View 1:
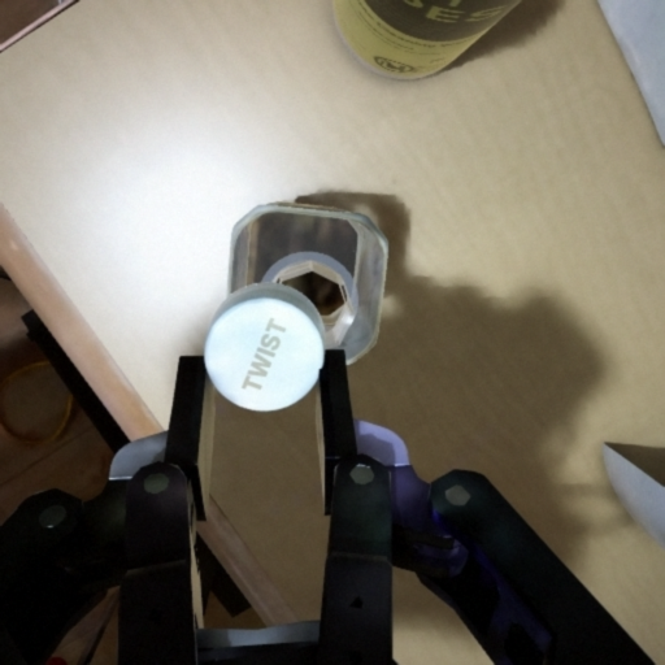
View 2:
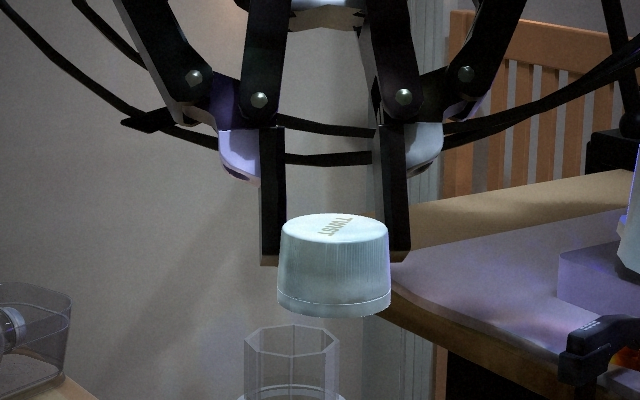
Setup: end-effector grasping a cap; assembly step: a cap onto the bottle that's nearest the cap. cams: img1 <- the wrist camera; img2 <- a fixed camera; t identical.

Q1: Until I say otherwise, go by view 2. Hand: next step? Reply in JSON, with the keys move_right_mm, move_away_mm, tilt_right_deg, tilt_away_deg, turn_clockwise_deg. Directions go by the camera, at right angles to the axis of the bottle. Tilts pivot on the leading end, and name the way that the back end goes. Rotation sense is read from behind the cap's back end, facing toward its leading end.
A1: {"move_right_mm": -11.6, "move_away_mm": -6.5, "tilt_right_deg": 0, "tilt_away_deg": 0, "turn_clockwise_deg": 0}
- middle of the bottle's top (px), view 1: [309, 311]
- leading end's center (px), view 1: [267, 338]
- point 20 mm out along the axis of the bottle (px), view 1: [311, 324]
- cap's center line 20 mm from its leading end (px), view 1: [263, 355]
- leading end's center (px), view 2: [333, 299]
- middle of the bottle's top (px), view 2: [292, 339]
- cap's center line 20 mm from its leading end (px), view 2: [335, 231]
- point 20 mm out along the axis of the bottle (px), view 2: [292, 272]
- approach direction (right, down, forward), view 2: [-0.01, 0.97, 0.26]
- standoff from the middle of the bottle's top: 9.9 mm
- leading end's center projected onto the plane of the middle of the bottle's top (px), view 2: [333, 332]
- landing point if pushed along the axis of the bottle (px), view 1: [268, 331]
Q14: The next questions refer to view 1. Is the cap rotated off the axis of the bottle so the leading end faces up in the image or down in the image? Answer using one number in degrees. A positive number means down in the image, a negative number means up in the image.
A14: 0.0
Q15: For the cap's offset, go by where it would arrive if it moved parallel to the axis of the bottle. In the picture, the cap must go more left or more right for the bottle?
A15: More right
